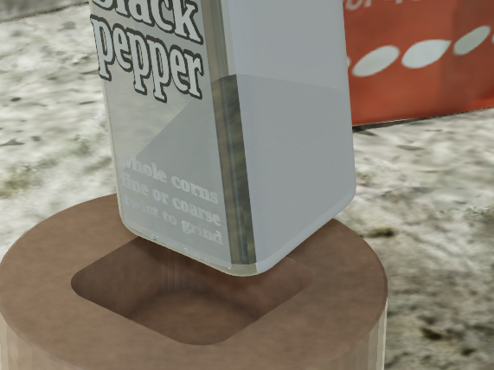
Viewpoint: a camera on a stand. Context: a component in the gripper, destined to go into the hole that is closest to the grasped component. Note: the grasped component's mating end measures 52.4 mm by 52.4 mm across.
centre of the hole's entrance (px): [192, 279]
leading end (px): [239, 213]
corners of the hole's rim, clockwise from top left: [54, 285], [180, 211], [327, 274], [204, 354]
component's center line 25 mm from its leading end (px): [230, 138]
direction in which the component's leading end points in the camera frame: [0.07, 0.78, 0.62]
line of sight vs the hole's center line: 58.6°
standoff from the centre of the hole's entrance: 18 mm
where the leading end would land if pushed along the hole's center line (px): [238, 268]
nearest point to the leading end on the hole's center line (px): [192, 223]
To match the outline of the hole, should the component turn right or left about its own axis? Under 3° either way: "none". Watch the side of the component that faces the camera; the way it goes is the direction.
none
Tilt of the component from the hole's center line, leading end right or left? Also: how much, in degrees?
6.2° right
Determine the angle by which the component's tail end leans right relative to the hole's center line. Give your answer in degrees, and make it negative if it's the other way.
-6.2
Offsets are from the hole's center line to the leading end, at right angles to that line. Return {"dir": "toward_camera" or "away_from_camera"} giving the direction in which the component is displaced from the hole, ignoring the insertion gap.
{"dir": "away_from_camera"}
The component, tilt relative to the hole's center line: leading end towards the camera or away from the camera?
away
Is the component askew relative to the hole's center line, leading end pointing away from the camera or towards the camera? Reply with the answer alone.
away
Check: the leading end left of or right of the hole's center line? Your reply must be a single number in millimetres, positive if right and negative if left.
13
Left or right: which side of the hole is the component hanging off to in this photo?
right
